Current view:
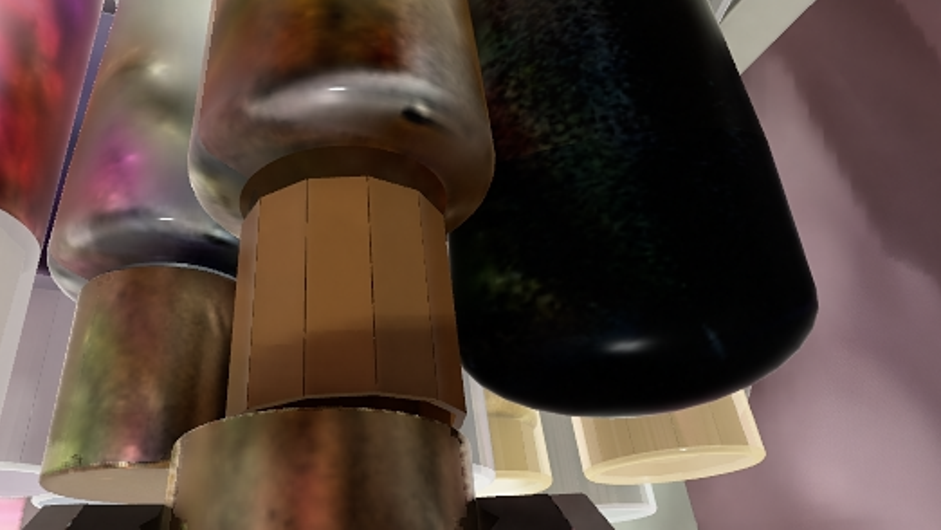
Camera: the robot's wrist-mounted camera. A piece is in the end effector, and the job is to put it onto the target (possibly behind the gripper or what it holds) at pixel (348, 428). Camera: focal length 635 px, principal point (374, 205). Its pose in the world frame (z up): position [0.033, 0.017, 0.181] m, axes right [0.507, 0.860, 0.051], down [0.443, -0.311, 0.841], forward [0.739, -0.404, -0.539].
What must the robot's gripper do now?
Tilt the piece's tail end 3 degrees away from the camera, pivoting on its leading end. Shift the piece 3 mm right and 2 mm away from the camera. Then push it straight on.

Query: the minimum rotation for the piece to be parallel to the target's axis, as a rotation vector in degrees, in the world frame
[0, 3, 0]

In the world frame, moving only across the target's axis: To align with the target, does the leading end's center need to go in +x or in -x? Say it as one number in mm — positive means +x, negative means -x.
4

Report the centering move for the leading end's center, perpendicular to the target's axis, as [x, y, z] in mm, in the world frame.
[3.6, 1.8, 0.0]
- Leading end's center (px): (324, 453)
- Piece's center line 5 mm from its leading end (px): (323, 492)
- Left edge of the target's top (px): (226, 433)
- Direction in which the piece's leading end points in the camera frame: [-0.03, -0.81, 0.58]
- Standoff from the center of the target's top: 4 mm
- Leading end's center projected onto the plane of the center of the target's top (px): (323, 425)
